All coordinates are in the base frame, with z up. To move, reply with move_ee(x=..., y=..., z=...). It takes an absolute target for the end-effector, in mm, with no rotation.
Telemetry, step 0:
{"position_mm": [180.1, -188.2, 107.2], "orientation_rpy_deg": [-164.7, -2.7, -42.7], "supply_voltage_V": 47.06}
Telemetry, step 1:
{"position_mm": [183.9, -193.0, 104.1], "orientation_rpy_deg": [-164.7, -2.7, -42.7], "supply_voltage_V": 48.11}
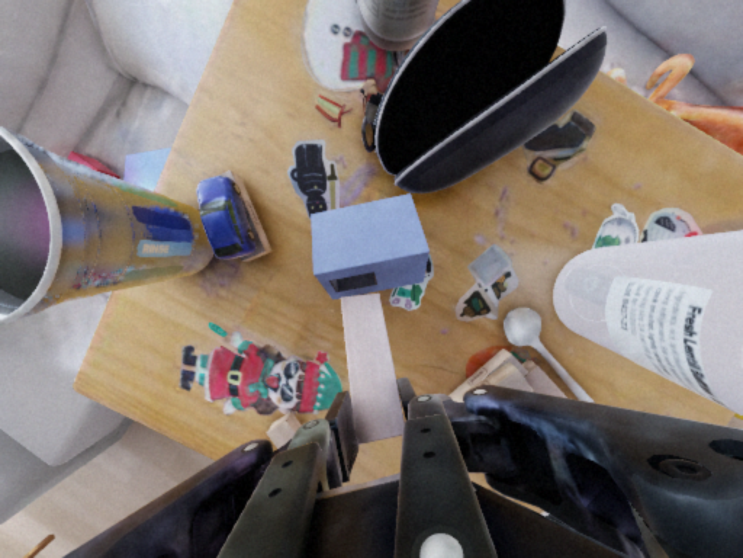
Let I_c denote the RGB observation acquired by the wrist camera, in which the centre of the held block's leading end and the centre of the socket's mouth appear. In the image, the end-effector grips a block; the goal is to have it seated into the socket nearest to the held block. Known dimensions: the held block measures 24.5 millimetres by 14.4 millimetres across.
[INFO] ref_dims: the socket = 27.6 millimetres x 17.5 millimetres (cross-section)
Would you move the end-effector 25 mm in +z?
move_ee(x=183.9, y=-193.0, z=129.1)
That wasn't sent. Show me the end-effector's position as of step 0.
[180.1, -188.2, 107.2]
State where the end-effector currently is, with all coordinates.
[183.9, -193.0, 104.1]
